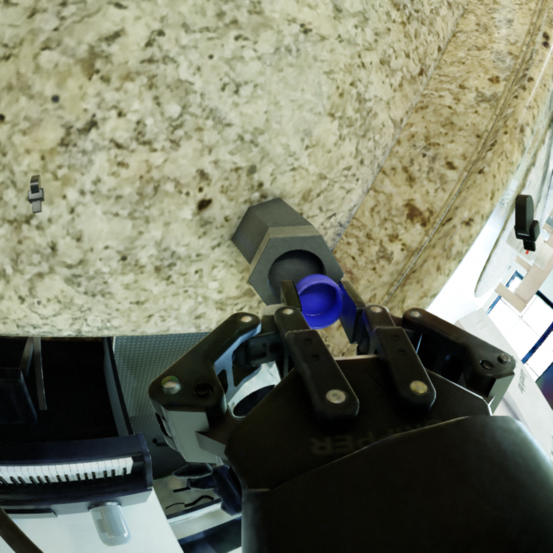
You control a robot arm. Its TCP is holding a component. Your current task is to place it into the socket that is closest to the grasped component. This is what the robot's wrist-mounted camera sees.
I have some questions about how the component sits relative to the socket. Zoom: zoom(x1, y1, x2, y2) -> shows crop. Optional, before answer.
zoom(250, 200, 400, 350)
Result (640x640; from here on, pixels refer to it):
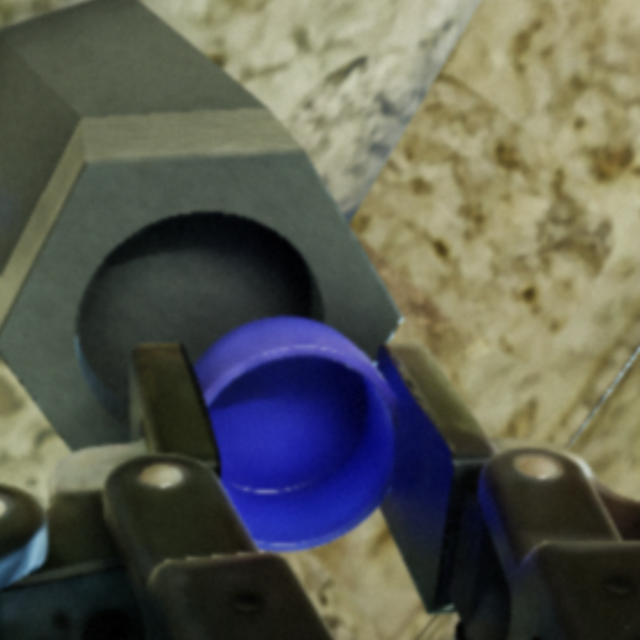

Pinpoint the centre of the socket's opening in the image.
(201, 332)

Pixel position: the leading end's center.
(275, 407)

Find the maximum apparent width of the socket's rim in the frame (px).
252 px

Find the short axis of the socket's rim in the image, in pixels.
229 px

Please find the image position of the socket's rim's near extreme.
(160, 217)

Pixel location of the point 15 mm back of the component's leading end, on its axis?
(294, 449)

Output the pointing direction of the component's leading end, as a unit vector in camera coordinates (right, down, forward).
[-0.05, -0.31, 0.95]

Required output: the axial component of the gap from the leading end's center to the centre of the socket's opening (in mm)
4 mm

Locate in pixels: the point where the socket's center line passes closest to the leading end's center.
(204, 343)

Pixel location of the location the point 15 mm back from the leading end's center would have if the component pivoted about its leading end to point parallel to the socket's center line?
(293, 455)

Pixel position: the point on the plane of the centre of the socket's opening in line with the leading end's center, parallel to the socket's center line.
(270, 394)

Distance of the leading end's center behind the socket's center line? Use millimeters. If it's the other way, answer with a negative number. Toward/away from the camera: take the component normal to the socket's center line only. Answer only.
13

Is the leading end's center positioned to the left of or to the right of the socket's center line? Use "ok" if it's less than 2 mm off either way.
right

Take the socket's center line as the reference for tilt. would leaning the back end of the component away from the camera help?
yes

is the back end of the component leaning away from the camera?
no
